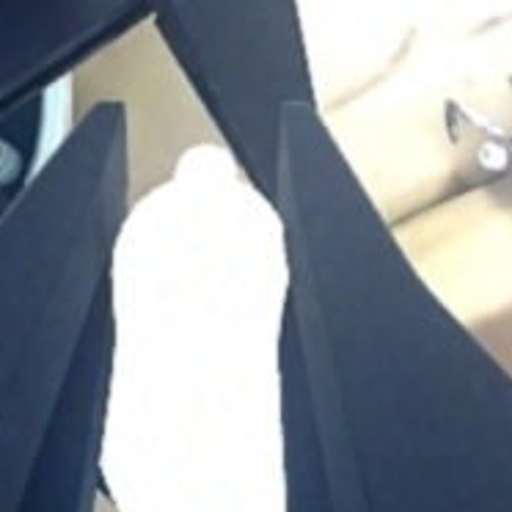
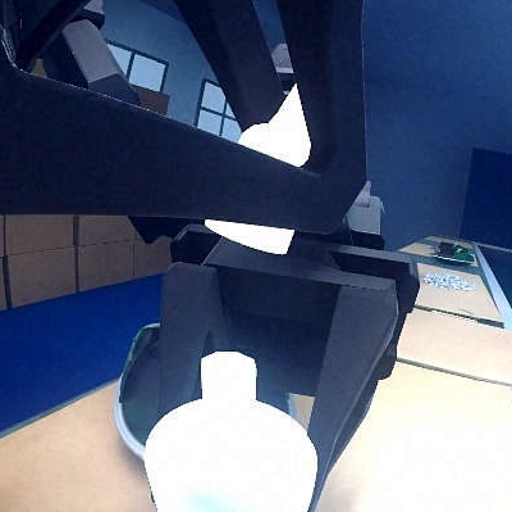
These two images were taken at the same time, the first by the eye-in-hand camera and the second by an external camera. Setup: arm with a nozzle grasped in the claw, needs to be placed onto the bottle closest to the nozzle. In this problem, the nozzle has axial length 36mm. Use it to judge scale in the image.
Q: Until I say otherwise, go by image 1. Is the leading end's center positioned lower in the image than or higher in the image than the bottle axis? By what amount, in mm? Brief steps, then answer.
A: Leading end at (198, 329), bottle at (213, 366)
Gap along the axis ≈ 28.7 mm
Pushed straight on, it lands at (238, 363)
Its miss has a component of 2.5 px toward the top of the picture
Scale that way ≈ 8.99 px/mm
Offset = 2.5 / 8.99 = 0.3 mm
Answer: higher, 0.3 mm

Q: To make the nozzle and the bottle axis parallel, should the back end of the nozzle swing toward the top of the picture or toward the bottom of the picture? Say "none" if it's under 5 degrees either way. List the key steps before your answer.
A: Leading end at (198, 329)
30 mm back along its center line: (195, 196)
If it were straight, that would be at (131, 272)
The difference has a component of 77.2 px toward the top of the picture
At about 13.07 px/mm, that's 77.2 / 13.07 = 5.9 mm
Its back end leans asin(5.9 / 30) = 11° that way, so its leading end points toward the bottom of the picture
Answer: down

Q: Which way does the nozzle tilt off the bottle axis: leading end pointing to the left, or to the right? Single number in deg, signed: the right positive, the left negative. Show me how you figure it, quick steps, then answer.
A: Leading end at (198, 329)
30 mm back along its center line: (195, 196)
If it were straight, that would be at (131, 272)
The difference has a component of 56.3 px to the right
At about 12.02 px/mm, that's 56.3 / 12.02 = 4.7 mm
Its back end leans asin(4.7 / 30) = 9° that way, so its leading end points to the left
Answer: -9

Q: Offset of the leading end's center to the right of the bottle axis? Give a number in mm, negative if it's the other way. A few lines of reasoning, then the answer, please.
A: Leading end at (198, 329), bottle at (213, 366)
Gap along the axis ≈ 28.7 mm
Pushed straight on, it lands at (238, 363)
Its miss has a component of 25.4 px to the right
Scale that way ≈ 7.75 px/mm
Offset = 25.4 / 7.75 = 3.3 mm
Answer: 3.3

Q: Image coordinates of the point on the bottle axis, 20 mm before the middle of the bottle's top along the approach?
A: (183, 344)

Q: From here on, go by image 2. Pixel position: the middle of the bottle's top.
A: (228, 364)

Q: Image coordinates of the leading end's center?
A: (245, 237)

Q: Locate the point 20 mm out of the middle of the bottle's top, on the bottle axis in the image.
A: (231, 277)

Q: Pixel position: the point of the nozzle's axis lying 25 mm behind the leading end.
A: (294, 117)

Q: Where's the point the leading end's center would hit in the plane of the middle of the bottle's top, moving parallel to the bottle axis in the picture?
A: (237, 369)

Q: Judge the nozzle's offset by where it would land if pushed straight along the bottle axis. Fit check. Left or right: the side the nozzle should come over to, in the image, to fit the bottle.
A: Left

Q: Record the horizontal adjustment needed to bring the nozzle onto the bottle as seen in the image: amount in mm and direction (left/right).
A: 2.1 mm left
